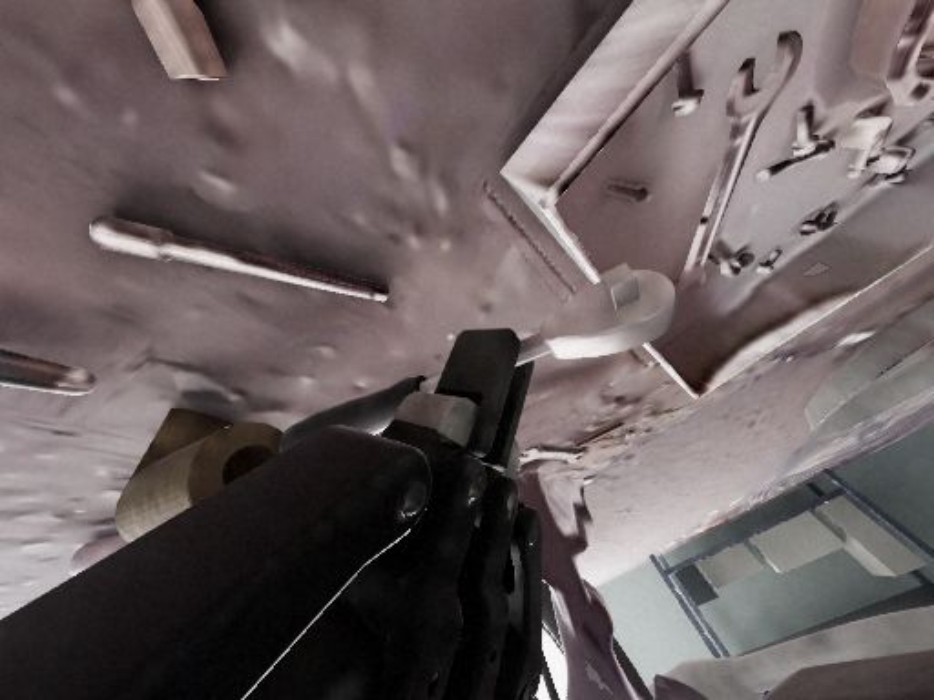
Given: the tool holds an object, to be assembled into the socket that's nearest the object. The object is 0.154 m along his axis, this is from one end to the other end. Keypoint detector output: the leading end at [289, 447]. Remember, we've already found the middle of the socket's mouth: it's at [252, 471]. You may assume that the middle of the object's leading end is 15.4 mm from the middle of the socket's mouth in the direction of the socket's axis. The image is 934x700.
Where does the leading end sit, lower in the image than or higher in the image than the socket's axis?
Higher
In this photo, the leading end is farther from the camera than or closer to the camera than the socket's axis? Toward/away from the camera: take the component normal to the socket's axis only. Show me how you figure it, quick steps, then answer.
Leading end at [289, 447], socket at [252, 471]
Gap along the axis ≈ 15.4 mm
Pushed straight in, it lands at [268, 456]
Its miss has a component of 19.5 px farther from the camera
Scale that way ≈ 2.44 px/mm
Offset = 19.5 / 2.44 = 8.0 mm
=> Farther
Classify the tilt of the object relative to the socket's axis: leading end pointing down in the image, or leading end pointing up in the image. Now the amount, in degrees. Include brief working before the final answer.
Leading end at [289, 447]
50 mm back along its center line: [373, 412]
If it were straight, that would be at [374, 413]
The difference has a component of 1.0 px up in the image
At about 2.59 px/mm, that's 1.0 / 2.59 = 0.4 mm
Its back end leans asin(0.4 / 50) = 0° that way
=> 0°
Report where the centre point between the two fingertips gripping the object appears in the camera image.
[498, 344]
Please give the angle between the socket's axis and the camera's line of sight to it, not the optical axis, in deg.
30°
